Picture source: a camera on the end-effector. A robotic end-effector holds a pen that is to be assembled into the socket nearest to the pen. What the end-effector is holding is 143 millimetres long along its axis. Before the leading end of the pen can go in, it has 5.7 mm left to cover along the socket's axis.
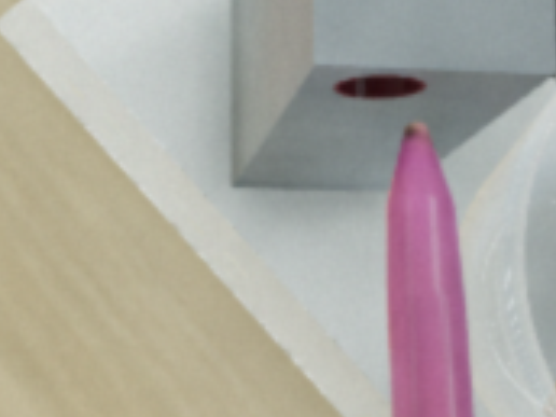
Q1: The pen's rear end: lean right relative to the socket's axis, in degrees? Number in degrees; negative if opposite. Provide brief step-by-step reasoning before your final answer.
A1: Leading end at (415, 124)
30 mm back along its center line: (426, 316)
If it were straight, that would be at (419, 329)
The difference has a component of 6.6 px right
At about 7.16 px/mm, that's 6.6 / 7.16 = 0.9 mm
Its rear end leans asin(0.9 / 30) = 2° that way, so its leading end points left
So: +2

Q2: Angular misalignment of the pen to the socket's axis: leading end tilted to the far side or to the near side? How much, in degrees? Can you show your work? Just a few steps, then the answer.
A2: If it were straight, the pen would be seen about 76° from end-on
It's seen about 61° from end-on
Its rear end leans 76 - 61 = 15° to the near side, so its leading end points to the far side
So: 15 degrees to the far side

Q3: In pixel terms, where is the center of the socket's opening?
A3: (379, 87)

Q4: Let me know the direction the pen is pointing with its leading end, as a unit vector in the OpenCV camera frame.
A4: [-0.01, -0.93, 0.36]

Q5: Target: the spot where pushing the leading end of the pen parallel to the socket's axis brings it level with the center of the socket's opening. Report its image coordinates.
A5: (415, 86)
